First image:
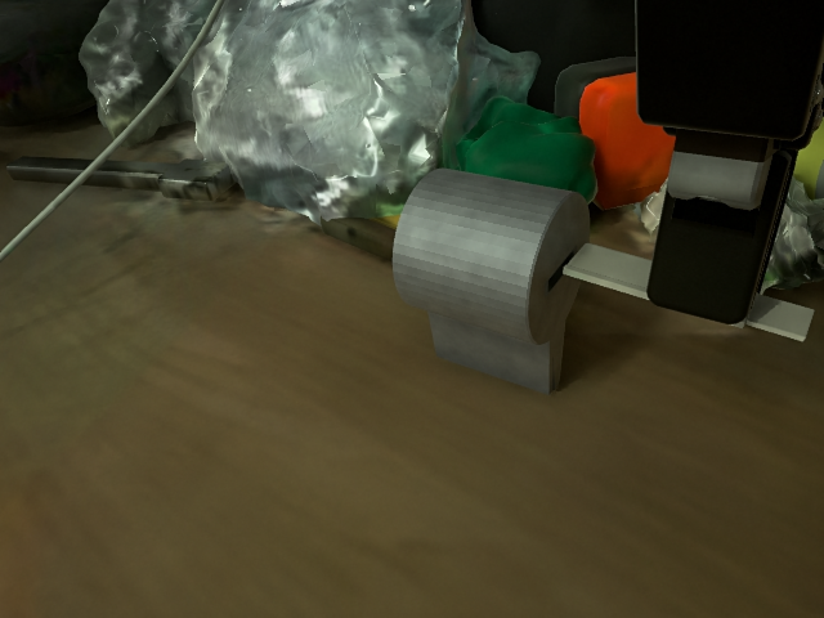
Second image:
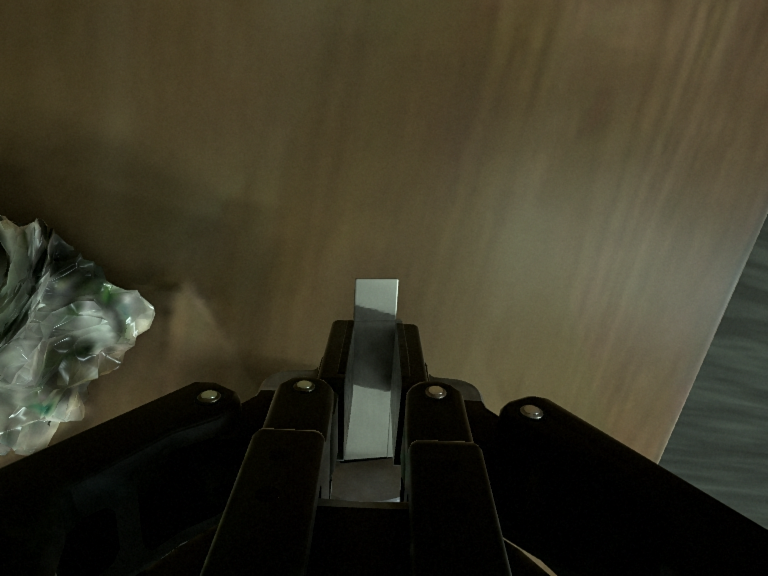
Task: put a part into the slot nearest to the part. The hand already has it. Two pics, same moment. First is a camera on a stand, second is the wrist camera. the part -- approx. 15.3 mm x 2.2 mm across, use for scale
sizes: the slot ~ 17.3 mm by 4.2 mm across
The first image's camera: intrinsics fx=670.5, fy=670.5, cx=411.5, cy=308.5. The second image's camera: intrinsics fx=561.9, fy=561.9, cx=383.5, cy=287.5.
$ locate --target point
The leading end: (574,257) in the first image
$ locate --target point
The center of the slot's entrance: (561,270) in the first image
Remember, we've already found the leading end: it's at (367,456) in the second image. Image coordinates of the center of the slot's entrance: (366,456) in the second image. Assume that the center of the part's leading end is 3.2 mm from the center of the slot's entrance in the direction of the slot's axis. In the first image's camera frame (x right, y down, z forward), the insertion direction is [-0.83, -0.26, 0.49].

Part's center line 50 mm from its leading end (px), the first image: (782,317)
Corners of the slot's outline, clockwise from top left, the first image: (574,248), (573,261), (547,293), (548,280)
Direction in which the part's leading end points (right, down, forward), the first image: [-0.83, -0.31, 0.47]
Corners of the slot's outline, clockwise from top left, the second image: (337,455), (391,449), (395,457), (340,463)
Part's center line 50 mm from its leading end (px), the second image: (376,297)
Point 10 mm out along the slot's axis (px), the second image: (367,428)
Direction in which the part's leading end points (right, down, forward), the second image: [-0.06, 0.96, 0.27]
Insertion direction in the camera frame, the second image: [-0.05, 0.95, 0.32]
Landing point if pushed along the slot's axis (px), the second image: (367,465)
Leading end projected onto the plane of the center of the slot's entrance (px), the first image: (563,254)
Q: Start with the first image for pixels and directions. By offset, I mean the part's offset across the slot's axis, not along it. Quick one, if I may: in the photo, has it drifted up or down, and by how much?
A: Up, 4.1 mm
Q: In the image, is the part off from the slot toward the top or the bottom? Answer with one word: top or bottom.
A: top
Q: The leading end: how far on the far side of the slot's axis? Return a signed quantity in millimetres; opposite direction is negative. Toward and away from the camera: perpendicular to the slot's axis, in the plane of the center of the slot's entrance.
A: -1.9
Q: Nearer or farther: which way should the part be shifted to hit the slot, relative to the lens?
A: Farther
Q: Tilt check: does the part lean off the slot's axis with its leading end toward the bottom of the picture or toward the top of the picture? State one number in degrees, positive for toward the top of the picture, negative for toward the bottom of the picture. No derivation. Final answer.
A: +3
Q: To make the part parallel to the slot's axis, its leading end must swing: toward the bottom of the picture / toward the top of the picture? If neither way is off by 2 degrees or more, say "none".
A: Down
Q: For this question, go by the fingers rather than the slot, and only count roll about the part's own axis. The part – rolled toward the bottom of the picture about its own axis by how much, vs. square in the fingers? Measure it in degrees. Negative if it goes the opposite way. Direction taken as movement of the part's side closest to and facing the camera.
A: +13
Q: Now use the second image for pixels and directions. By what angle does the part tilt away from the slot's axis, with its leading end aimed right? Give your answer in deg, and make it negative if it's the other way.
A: 0
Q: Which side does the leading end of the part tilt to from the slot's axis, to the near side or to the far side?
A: Near side
